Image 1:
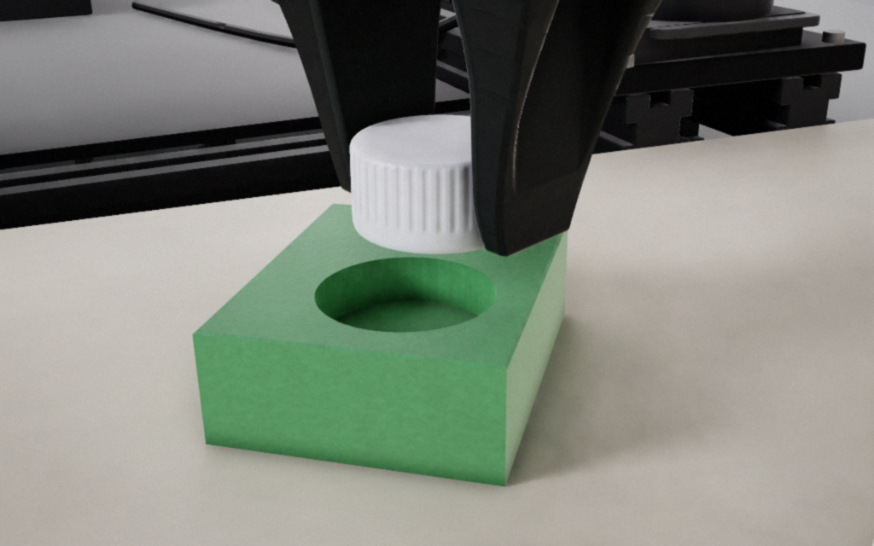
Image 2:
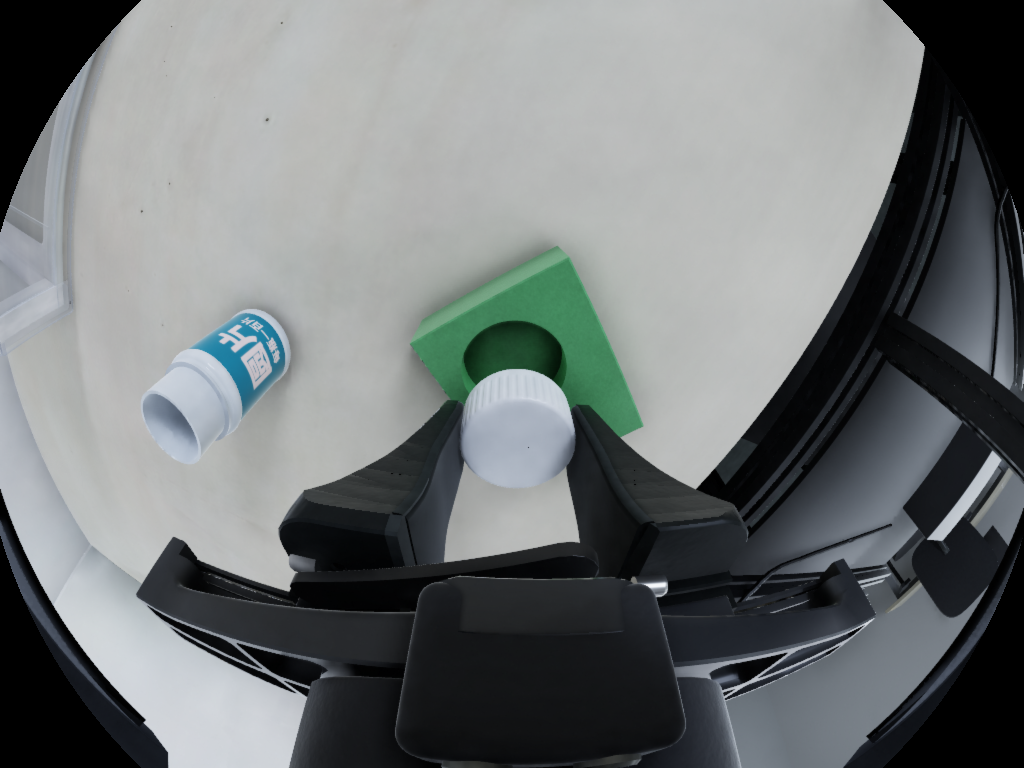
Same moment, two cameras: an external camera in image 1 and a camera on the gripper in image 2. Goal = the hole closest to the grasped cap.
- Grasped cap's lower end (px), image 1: [438, 220]
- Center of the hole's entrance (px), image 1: [405, 291]
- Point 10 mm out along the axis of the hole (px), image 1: [404, 246]
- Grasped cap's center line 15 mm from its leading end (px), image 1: [437, 151]
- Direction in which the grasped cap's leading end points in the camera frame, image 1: [0.01, 0.91, 0.42]
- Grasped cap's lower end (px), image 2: [516, 415]
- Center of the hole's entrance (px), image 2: [514, 370]
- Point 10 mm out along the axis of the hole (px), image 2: [515, 384]
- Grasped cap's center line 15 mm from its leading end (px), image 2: [517, 442]
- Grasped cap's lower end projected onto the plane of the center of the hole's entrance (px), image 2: [514, 395]
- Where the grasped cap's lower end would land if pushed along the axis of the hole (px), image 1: [439, 276]

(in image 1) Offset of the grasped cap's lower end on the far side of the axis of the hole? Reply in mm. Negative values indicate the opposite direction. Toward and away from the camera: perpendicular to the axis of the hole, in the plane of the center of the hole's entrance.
7.6

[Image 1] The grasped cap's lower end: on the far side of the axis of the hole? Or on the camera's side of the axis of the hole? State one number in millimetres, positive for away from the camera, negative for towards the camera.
7.6

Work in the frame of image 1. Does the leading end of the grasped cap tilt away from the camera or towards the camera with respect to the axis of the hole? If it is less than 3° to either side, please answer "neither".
neither

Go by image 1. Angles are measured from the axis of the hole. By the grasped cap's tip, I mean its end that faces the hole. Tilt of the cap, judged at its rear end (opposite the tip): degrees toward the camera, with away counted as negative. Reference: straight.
2°

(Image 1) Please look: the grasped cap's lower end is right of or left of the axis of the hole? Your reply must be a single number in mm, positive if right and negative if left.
7.1

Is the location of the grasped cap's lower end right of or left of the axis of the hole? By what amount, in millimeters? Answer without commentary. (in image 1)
Right, 7.1 mm
